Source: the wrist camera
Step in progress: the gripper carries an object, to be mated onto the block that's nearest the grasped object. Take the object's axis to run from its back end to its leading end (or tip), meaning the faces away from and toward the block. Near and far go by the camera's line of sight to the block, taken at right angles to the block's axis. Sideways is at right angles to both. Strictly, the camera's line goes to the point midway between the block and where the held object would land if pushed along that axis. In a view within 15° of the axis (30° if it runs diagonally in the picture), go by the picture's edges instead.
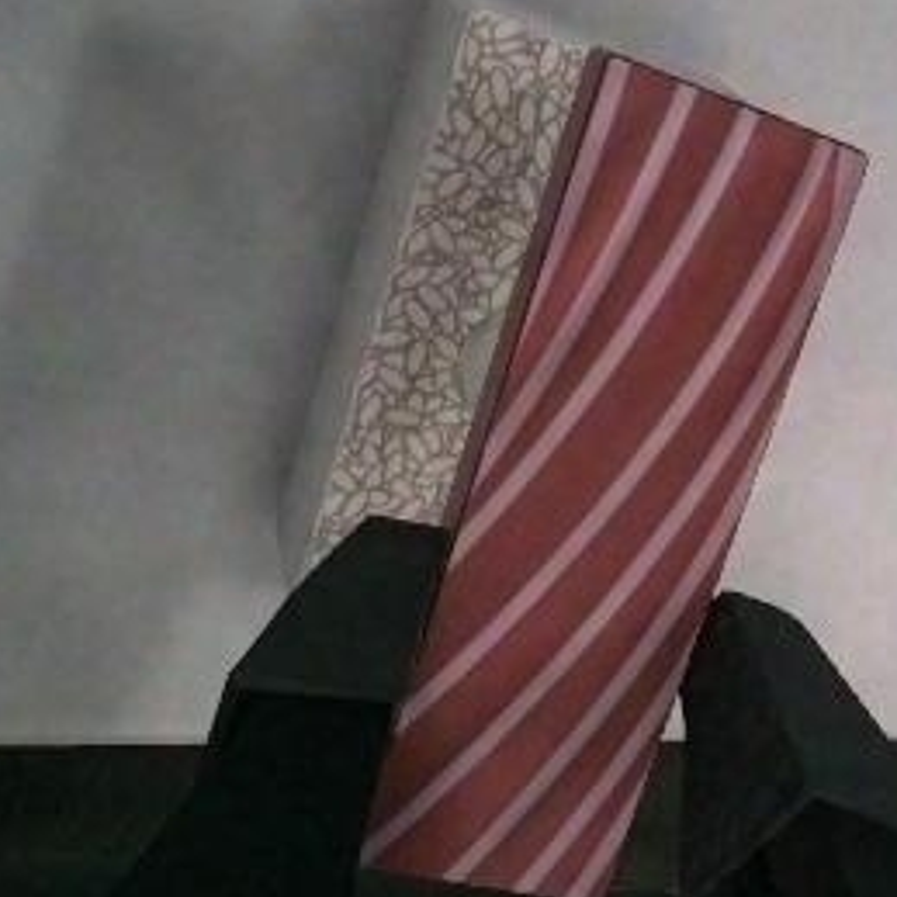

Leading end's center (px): (589, 482)
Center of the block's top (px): (528, 374)
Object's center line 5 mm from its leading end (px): (598, 498)
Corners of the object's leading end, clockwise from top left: (589, 41), (844, 133), (589, 859), (346, 815)
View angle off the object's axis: 20°
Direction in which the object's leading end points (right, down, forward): [-0.27, -0.31, 0.91]
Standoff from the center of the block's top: 32.1 mm
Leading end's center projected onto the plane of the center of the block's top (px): (520, 361)
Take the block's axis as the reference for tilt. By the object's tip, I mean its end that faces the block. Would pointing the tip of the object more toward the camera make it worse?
No
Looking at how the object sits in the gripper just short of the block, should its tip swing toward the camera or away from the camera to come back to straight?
Its tip should swing 9° toward the camera.
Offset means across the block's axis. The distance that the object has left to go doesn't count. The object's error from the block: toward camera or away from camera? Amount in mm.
Toward camera, 1.8 mm.
